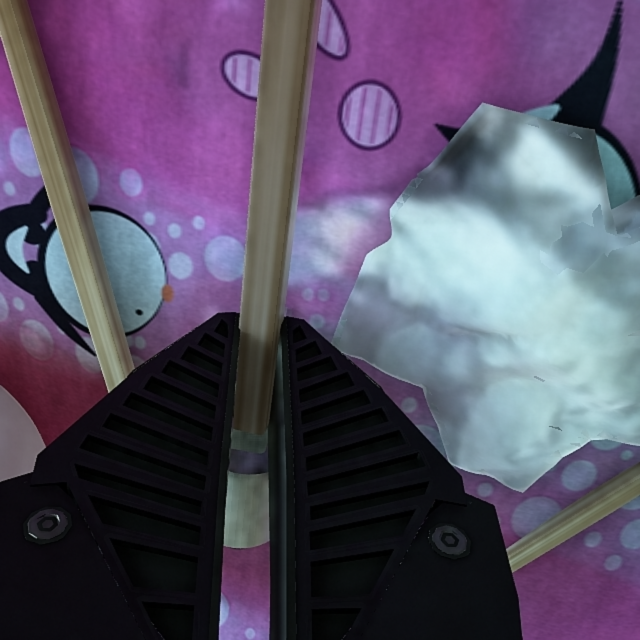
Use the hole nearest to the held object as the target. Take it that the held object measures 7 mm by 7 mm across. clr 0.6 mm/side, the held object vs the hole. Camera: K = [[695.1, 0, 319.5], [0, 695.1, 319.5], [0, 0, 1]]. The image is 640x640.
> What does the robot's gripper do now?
Twist the held object 5° anticlockwise, as seen from its rear end. Then guide it straight in.
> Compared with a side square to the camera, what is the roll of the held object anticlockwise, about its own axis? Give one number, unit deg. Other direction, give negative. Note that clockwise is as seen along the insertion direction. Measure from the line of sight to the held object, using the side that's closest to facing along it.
-12
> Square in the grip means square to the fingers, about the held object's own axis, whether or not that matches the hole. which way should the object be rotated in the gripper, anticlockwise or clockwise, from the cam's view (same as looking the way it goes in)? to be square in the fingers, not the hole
anticlockwise
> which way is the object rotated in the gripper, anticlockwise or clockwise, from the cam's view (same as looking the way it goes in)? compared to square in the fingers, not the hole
clockwise
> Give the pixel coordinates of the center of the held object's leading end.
[250, 427]
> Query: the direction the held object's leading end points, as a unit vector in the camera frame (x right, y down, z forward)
[-0.13, 0.81, 0.57]
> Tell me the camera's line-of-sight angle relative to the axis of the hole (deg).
46°
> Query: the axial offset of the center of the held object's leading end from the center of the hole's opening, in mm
2.3 mm
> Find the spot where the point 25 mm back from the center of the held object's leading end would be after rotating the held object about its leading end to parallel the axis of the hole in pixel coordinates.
[261, 326]
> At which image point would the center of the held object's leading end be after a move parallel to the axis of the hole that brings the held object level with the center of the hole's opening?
[250, 436]
